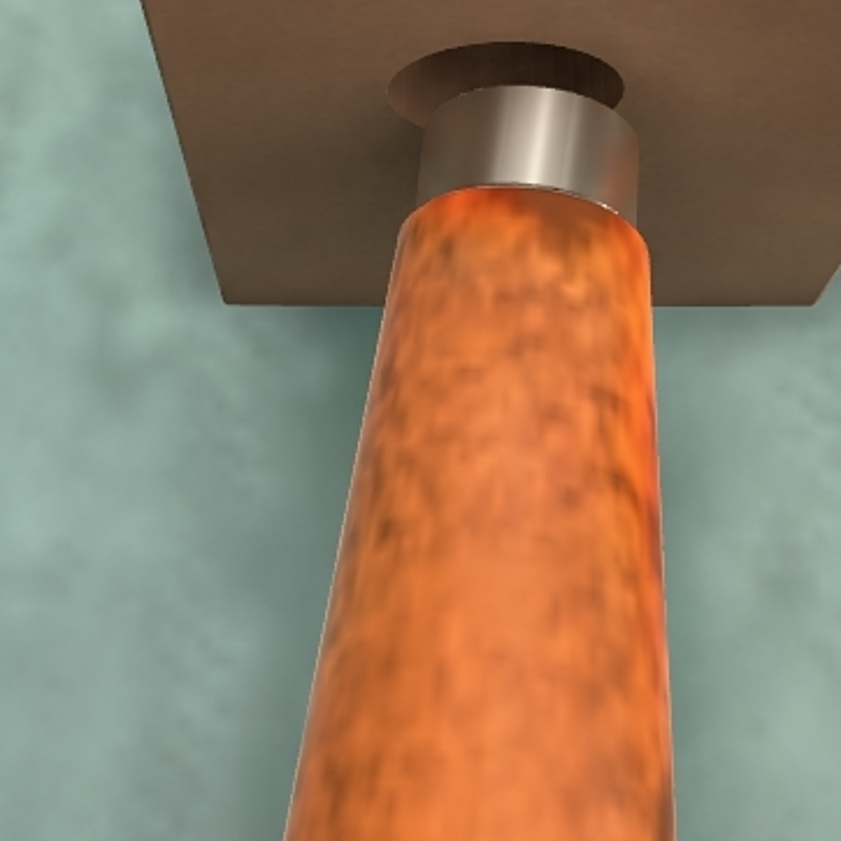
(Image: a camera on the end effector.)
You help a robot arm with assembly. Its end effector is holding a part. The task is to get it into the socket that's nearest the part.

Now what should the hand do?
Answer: Tilt the part's rear end 5.6 deg right and 7.1 deg away from the camera, pivoting on its leading end. Shift the part 2.1 mm left. Then slide it straight in.
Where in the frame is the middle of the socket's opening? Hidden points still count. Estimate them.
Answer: (505, 93)
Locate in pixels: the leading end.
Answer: (531, 125)
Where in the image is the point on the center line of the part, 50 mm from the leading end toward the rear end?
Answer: (484, 774)
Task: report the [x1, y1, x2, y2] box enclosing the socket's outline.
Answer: [386, 41, 623, 139]
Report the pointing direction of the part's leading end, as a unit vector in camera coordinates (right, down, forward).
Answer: [0.13, -0.82, 0.56]
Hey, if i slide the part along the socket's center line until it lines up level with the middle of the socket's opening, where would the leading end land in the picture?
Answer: (530, 94)
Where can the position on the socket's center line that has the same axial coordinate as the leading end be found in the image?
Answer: (505, 124)
